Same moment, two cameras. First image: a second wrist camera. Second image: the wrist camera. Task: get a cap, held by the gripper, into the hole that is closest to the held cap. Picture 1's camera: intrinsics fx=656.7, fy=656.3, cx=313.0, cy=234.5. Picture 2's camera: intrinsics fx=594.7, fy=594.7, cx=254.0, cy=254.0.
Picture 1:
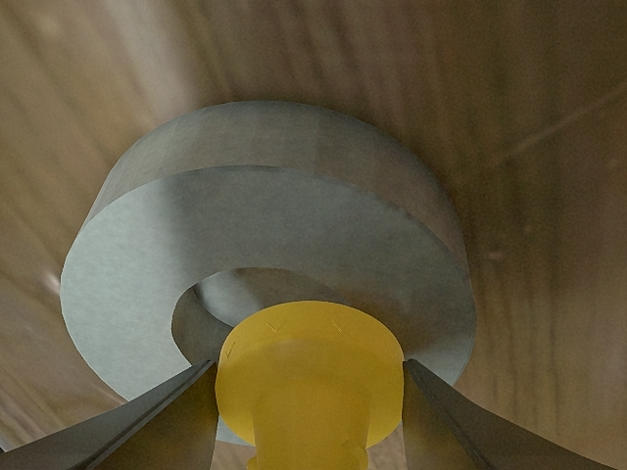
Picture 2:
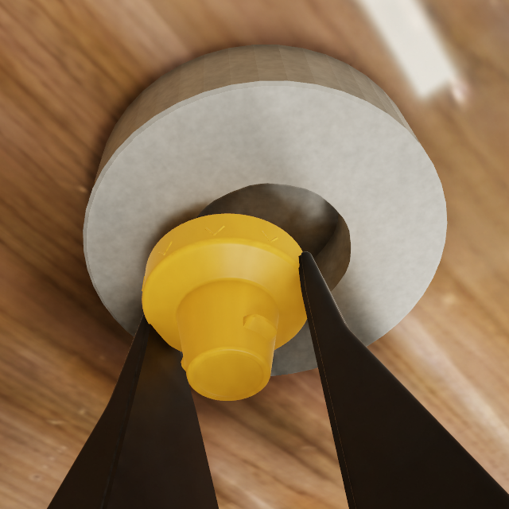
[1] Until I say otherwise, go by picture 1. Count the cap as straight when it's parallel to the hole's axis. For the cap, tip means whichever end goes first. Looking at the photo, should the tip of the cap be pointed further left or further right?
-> It should be pointed further right.
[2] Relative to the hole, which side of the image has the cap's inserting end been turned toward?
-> Left
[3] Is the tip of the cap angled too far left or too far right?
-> Too far left
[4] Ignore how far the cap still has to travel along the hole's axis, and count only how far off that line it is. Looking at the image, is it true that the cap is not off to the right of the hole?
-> No
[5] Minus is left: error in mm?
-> 10.6 mm
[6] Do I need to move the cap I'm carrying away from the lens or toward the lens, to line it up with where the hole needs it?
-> I need to move it toward the lens.
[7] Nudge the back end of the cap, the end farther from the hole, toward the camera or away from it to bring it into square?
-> Away from it
